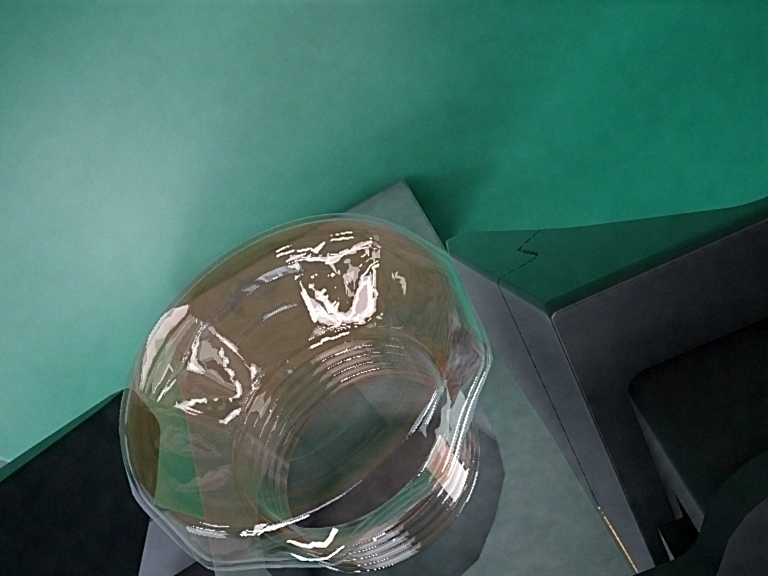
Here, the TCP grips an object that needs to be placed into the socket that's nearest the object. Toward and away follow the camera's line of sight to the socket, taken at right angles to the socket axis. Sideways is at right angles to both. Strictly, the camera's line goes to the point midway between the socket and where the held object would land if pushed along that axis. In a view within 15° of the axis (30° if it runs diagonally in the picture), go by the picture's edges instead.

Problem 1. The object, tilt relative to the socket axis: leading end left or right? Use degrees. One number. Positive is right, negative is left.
-1

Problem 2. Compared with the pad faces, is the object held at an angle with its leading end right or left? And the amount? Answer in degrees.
0°

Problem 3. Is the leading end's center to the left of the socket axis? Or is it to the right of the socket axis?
Right

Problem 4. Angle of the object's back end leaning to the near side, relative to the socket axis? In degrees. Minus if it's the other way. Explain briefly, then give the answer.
If it were straight, the object would be seen about 34° from end-on
It's seen about 34° from end-on
Its back end leans 34 - 34 = 0°
Answer: 0

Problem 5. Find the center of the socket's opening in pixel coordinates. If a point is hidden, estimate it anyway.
[373, 484]

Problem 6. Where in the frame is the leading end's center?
[374, 463]

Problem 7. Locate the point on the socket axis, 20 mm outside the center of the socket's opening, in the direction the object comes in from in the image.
[333, 444]

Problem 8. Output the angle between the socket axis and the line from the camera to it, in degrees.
33

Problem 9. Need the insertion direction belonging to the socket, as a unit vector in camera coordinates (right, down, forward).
[0.38, 0.57, 0.73]

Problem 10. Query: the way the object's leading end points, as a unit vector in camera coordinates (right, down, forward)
[0.37, 0.59, 0.72]

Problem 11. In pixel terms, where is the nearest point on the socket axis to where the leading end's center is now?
[356, 467]
